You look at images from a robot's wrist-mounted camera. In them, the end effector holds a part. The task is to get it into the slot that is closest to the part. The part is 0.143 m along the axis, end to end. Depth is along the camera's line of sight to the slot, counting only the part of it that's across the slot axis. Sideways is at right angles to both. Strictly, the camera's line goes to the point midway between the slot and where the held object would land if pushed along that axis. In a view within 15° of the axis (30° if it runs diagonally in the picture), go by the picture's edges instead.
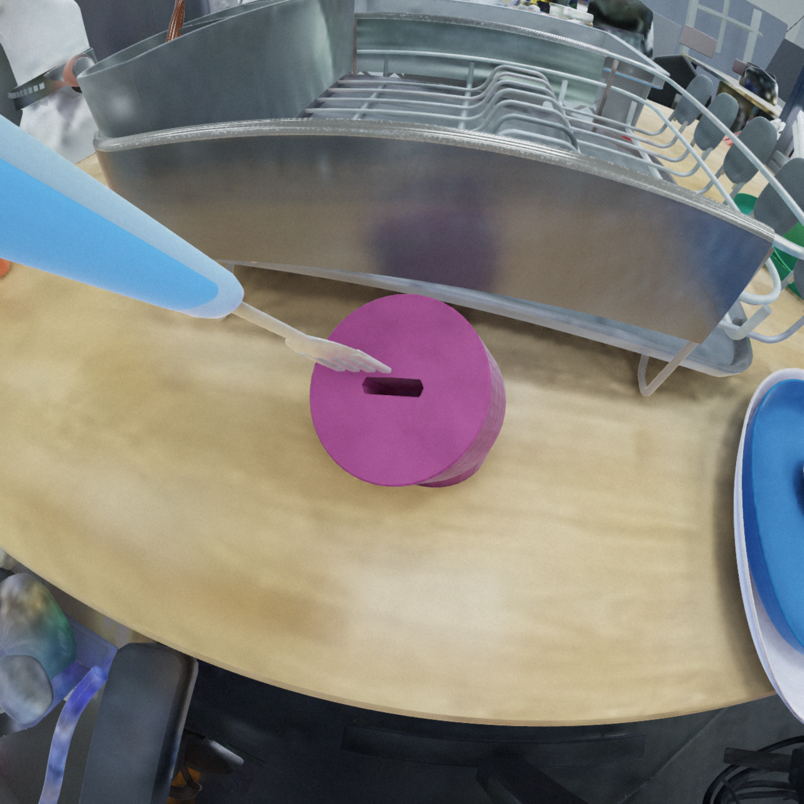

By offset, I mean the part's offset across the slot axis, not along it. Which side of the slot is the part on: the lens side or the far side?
the lens side
